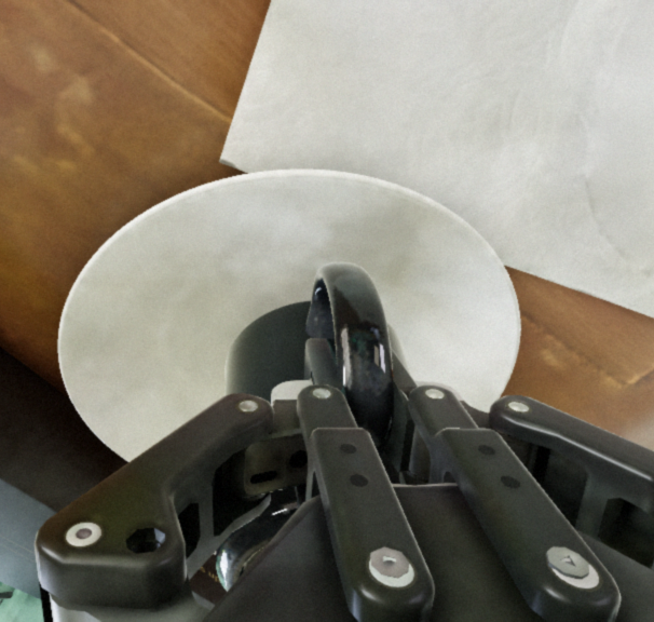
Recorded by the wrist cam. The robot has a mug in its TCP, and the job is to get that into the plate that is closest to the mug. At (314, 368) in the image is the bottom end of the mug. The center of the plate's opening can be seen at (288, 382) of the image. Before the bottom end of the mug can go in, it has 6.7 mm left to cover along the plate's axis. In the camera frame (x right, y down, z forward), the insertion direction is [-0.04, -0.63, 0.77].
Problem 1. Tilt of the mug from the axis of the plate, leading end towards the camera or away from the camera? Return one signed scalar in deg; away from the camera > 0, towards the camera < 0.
1

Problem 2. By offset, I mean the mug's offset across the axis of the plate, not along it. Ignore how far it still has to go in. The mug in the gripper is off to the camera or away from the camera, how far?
To the camera, 14.5 mm.

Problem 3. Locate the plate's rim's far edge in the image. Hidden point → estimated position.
(303, 499)

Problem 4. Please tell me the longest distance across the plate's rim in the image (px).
448

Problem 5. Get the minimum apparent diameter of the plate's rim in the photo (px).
317

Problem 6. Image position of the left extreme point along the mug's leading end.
(226, 377)

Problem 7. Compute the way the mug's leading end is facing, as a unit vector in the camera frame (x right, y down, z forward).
[-0.03, -0.63, 0.78]

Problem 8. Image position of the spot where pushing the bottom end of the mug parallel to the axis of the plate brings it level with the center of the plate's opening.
(312, 358)
